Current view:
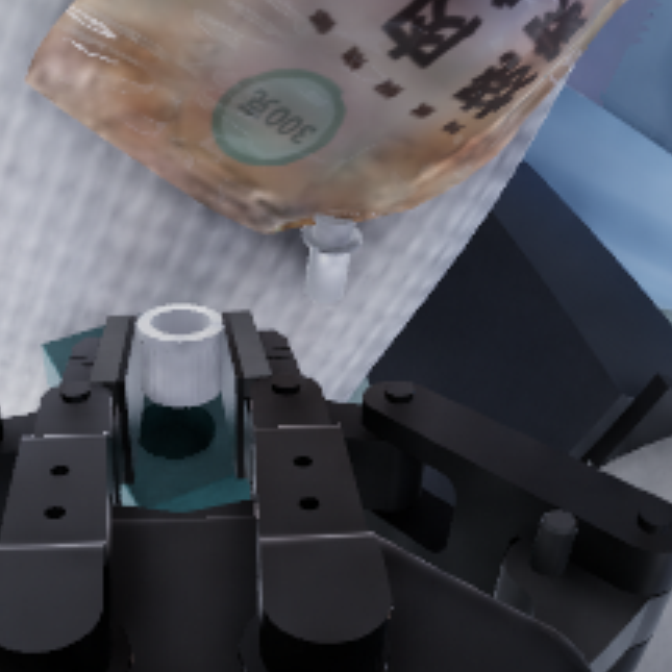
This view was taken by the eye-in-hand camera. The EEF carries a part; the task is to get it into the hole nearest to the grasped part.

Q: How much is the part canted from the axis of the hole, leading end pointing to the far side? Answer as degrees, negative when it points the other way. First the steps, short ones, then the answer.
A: Leading end at (181, 387)
10 mm back along its center line: (181, 348)
If it were straight, that would be at (182, 354)
The difference has a component of 6.8 px to the far side
At about 2.93 px/mm, that's 6.8 / 2.93 = 2.3 mm
Its rear end leans asin(2.3 / 10) = 13° that way, so its leading end points to the near side
Answer: -13

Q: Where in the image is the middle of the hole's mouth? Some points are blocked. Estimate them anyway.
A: (174, 427)

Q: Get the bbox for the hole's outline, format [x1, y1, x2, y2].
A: [133, 399, 215, 458]

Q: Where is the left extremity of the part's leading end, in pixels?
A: (140, 387)

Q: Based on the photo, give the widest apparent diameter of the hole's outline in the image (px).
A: 82 px

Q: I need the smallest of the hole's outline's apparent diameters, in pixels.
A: 59 px

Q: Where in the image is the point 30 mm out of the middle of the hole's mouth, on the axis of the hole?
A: (174, 332)

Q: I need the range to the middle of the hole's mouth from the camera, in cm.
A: 17.0 cm

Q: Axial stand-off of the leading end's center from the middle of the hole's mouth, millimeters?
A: 14.2 mm

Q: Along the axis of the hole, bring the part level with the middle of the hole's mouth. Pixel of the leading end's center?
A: (181, 429)

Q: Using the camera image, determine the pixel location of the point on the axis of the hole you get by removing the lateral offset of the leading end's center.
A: (174, 385)
